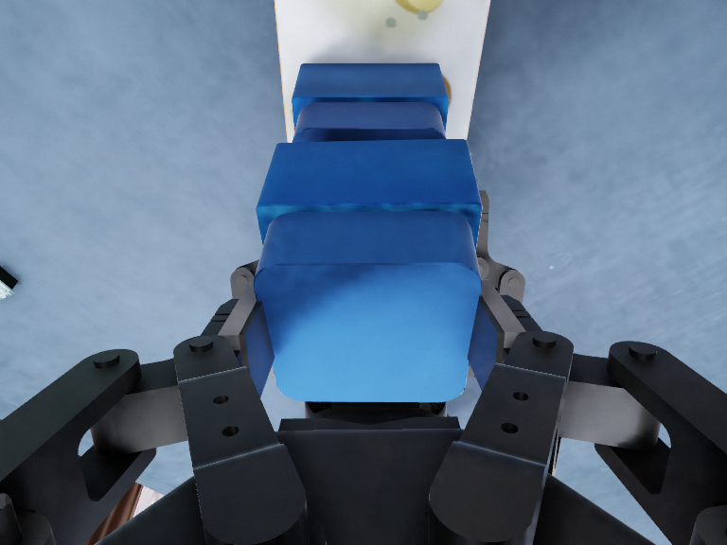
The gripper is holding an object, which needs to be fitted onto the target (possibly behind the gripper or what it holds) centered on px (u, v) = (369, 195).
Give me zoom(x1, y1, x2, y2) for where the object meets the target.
zoom(230, 20, 570, 360)
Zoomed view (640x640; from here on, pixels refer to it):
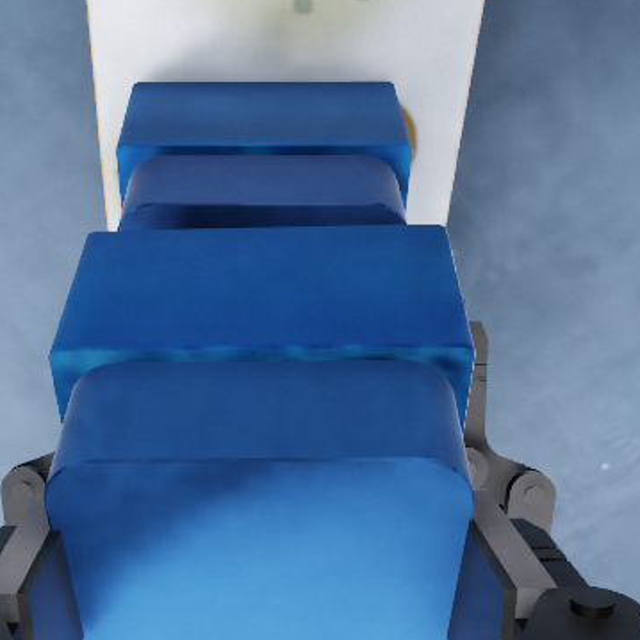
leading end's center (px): (268, 376)
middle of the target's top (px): (262, 331)
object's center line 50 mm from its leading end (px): (263, 561)
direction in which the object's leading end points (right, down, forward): [0.03, -0.67, 0.74]
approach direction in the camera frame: [0.01, -0.66, 0.75]
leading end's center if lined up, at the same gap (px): (262, 388)
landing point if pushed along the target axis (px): (268, 319)
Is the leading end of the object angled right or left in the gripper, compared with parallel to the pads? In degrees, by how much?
right, 2 degrees
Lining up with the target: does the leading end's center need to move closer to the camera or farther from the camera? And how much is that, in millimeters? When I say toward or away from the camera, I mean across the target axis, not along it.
farther, 3 mm
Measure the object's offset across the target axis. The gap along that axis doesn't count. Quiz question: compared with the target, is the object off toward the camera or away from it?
Toward it
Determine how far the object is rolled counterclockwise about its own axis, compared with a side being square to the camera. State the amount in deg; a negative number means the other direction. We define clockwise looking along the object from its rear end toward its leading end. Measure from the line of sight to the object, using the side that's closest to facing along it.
3
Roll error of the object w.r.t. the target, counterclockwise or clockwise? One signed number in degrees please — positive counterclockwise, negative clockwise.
1
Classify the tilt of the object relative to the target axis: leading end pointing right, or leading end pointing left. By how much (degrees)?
right, 1 degree
